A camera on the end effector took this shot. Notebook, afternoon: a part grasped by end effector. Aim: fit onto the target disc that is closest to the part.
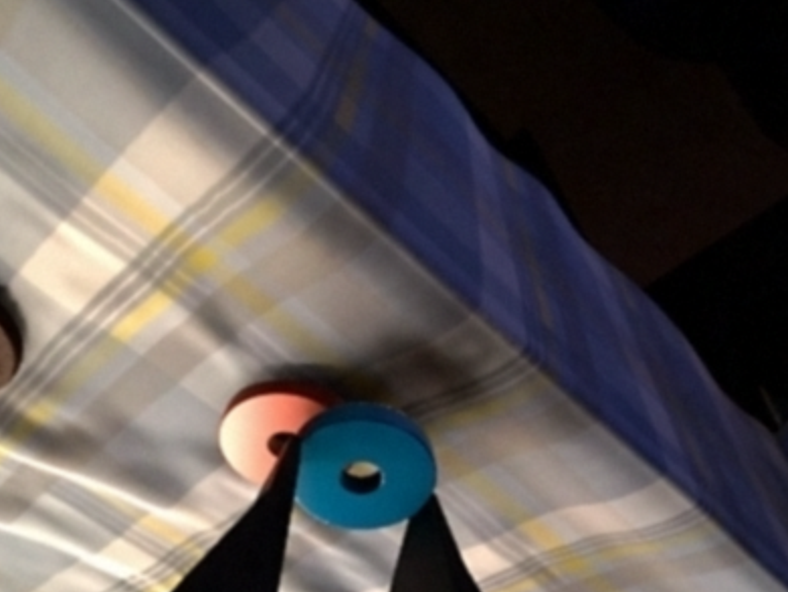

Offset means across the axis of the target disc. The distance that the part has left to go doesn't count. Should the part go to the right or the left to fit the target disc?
It should go to the left.

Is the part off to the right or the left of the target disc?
It's off to the right.

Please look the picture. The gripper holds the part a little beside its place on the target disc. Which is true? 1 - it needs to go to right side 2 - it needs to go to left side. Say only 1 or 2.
2

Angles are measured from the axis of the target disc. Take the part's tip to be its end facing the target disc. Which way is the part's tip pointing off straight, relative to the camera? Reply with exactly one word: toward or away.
away

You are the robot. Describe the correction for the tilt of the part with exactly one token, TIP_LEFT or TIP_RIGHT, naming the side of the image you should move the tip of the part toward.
TIP_RIGHT

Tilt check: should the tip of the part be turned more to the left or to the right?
right

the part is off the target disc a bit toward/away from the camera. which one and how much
toward, 4.7 mm
